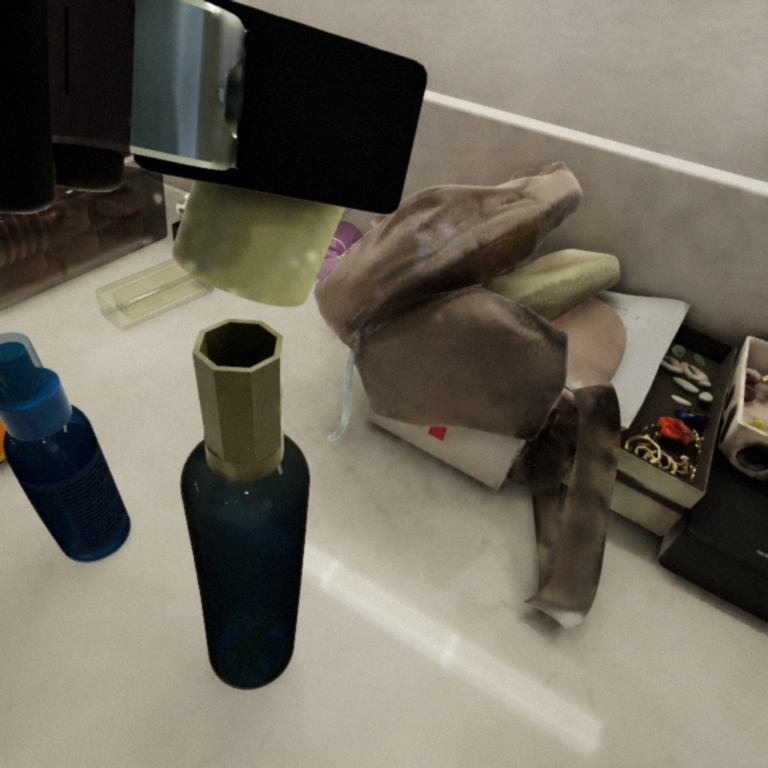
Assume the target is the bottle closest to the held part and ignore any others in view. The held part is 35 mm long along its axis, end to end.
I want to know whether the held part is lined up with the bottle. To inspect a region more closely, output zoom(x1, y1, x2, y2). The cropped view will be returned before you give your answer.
zoom(50, 200, 420, 570)
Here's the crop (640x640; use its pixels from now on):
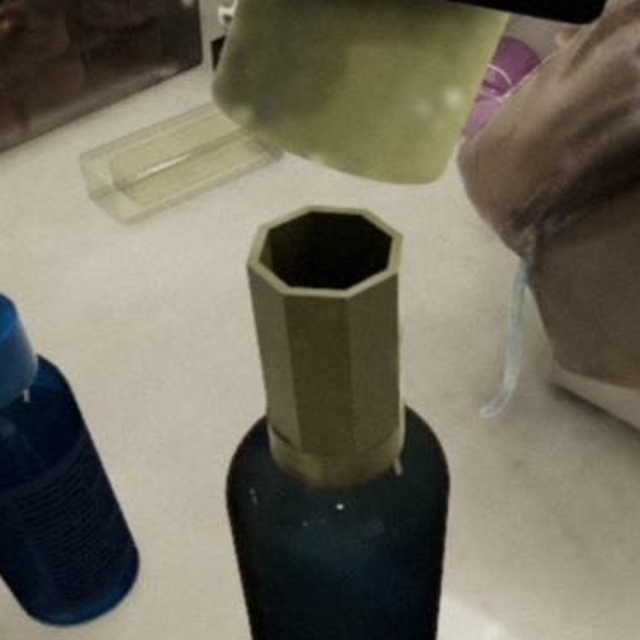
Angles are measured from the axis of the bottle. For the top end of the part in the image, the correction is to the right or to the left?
left
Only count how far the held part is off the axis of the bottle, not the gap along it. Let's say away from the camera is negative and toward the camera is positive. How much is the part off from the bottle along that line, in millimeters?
+12 mm
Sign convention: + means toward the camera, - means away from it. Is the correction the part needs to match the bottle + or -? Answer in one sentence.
The correction is -.
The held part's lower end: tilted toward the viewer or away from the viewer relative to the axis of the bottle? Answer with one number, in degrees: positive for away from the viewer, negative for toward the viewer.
-16
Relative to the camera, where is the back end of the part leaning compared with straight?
Away from the camera
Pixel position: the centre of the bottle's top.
(326, 249)
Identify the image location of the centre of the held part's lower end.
(328, 139)
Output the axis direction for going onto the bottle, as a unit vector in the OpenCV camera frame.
[-0.12, 0.74, 0.66]
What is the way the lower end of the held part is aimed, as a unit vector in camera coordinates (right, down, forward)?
[-0.40, 0.86, 0.31]
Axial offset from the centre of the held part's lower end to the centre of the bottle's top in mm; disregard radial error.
24 mm
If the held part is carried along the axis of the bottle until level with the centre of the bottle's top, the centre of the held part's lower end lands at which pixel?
(340, 309)
